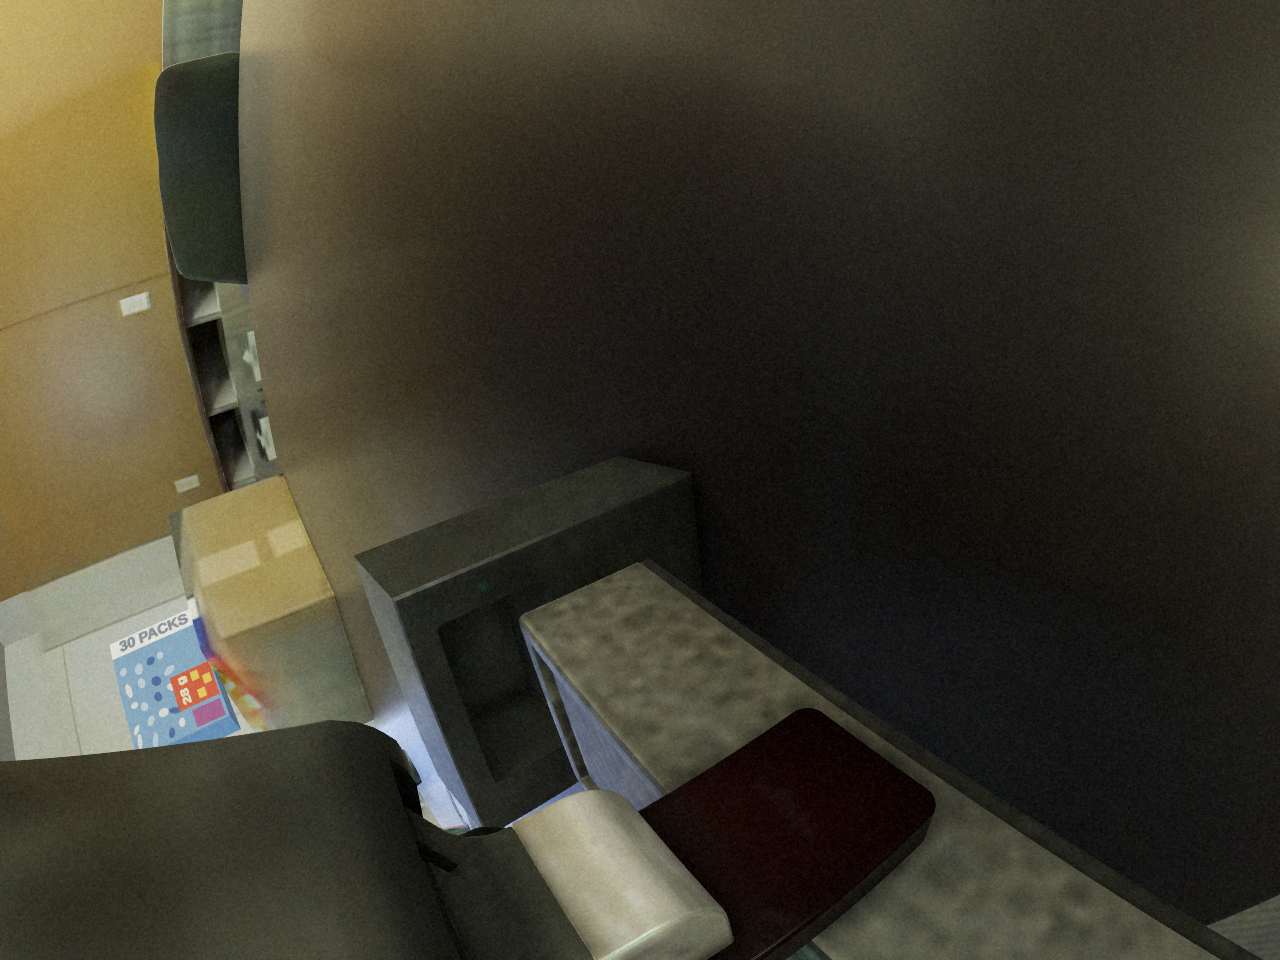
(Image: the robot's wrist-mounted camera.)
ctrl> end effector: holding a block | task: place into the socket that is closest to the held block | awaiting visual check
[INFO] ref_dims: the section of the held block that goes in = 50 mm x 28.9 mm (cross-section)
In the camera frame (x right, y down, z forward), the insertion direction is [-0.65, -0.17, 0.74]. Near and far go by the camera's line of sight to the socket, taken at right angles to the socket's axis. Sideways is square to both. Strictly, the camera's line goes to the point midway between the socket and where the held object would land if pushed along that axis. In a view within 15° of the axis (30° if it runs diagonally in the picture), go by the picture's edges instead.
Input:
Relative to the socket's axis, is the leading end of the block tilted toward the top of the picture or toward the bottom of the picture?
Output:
up
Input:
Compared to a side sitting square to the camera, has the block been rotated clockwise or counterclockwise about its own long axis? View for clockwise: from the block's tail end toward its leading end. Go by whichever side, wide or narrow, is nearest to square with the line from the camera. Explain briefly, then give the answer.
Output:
Across its leading end, its midline runs from (545, 706) to (662, 646)
Square to the camera, that would run from (555, 720) to (656, 630)
So it's rolled about 21° clockwise
Answer: clockwise
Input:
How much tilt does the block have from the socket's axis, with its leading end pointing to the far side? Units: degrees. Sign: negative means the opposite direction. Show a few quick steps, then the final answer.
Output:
If it were straight, the block would be seen about 47° from end-on
It's seen about 46° from end-on
Its tail end leans 47 - 46 = 1° to the near side, so its leading end points to the far side
Answer: +1
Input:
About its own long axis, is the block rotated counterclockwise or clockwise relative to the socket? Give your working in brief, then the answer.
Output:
Across its leading end, its midline runs from (545, 706) to (662, 646)
Matched to the socket, that would run from (544, 702) to (663, 649)
So it's rolled about 4° counterclockwise
Answer: counterclockwise
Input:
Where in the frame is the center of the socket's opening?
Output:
(518, 687)
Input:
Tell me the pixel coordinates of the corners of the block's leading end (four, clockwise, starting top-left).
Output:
(514, 613), (646, 552), (675, 719), (571, 777)
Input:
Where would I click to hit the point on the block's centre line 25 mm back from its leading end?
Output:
(673, 746)
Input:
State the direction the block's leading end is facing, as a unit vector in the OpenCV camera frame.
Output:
[-0.53, -0.29, 0.80]
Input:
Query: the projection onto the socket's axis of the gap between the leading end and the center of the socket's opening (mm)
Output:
31.1
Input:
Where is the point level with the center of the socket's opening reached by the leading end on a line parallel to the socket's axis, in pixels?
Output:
(529, 624)
